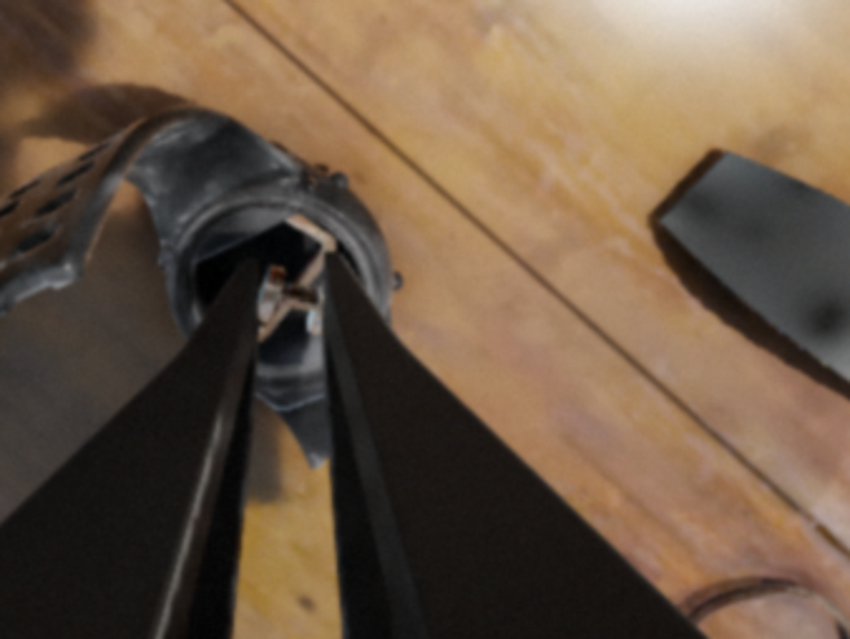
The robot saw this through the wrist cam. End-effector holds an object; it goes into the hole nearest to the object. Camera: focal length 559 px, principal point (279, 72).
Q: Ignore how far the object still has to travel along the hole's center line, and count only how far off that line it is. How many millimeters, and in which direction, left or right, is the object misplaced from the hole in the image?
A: 4.3 mm, right

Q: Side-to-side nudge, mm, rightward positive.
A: -4.3 mm

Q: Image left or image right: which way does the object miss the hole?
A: Image right

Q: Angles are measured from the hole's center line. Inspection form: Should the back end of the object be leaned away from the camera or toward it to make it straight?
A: The back end should be leaned 21° toward the camera.

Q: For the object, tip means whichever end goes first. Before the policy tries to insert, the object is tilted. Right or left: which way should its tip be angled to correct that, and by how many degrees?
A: Right, 8 degrees

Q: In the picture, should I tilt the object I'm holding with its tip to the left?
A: No

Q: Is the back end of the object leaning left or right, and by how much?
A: Right, 8°

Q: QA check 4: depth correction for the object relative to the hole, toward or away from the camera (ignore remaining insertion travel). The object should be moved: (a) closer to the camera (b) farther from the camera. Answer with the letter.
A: b

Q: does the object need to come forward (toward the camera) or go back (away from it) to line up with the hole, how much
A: back, 3.6 mm
